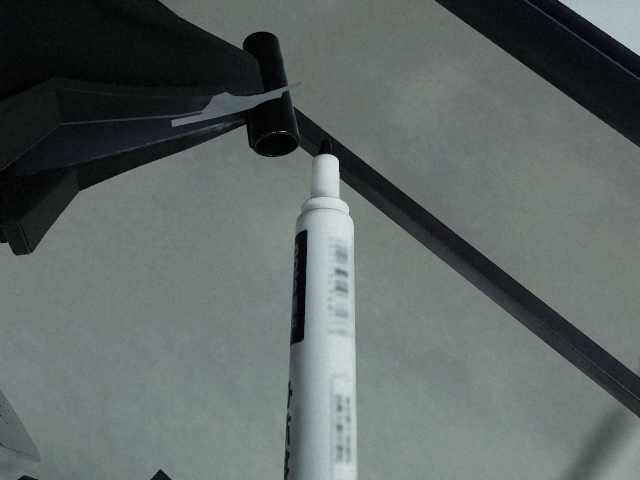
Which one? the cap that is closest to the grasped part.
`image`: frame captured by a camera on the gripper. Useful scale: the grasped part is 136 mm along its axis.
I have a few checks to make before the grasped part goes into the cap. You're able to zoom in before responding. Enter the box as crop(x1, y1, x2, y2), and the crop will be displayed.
crop(220, 50, 440, 270)
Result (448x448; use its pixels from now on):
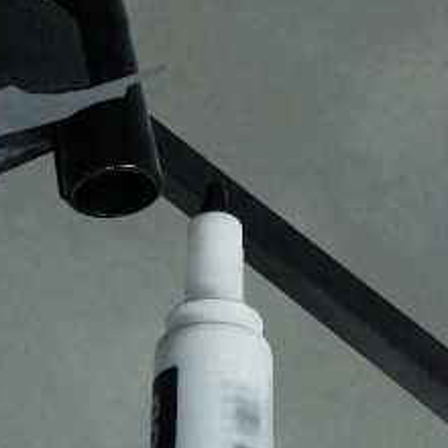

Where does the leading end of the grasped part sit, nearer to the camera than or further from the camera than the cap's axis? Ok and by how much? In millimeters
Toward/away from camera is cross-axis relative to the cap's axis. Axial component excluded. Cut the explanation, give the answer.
Nearer, 5.9 mm

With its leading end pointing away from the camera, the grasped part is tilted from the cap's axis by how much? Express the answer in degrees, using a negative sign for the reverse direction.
+8

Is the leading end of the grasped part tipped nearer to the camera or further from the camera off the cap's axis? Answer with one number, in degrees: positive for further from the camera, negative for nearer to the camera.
+8

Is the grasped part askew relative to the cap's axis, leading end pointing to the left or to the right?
Right

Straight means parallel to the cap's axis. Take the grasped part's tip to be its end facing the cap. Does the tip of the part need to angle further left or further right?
Further left
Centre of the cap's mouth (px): (114, 194)
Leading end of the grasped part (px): (215, 181)
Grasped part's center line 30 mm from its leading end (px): (212, 374)
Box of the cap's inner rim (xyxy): [74, 172, 154, 214]
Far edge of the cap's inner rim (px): (119, 213)
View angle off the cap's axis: 60°
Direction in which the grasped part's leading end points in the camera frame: [0.02, -0.89, 0.46]
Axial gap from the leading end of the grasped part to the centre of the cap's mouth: 4.1 mm
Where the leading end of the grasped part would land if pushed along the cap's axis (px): (210, 155)
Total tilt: 13°
